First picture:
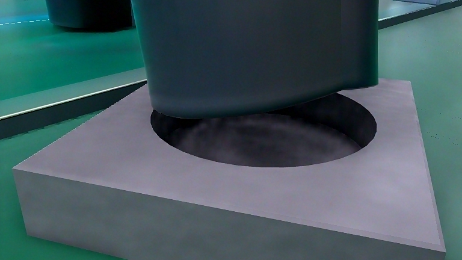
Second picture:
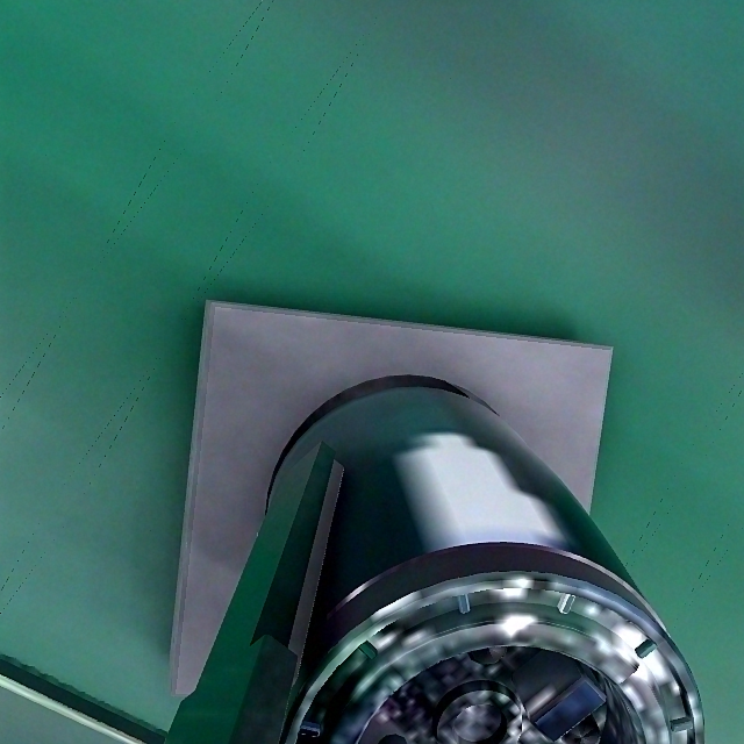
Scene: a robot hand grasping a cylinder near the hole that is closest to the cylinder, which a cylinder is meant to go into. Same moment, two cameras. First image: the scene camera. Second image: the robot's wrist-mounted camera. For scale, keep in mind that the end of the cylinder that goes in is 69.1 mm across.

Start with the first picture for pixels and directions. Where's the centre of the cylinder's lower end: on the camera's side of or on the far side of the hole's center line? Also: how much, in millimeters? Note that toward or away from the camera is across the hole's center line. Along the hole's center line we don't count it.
far side, 0.7 mm

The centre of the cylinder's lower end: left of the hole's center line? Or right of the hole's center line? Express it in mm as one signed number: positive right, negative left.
-0.1

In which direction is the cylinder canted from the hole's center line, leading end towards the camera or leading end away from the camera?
towards

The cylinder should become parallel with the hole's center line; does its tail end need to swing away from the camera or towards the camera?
towards

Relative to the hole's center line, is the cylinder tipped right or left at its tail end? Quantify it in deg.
left, 7.7 deg

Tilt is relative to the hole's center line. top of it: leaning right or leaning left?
left
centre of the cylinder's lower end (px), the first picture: (262, 93)
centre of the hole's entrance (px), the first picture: (262, 113)
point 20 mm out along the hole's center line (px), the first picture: (264, 51)
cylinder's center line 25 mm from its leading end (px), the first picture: (254, 11)
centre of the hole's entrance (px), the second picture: (402, 511)
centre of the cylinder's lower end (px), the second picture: (407, 519)
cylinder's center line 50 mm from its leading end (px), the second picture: (445, 627)
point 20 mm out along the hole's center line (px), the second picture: (426, 533)
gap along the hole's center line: 6.5 mm
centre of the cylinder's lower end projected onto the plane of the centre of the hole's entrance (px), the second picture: (400, 512)
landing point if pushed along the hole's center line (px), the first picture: (261, 112)
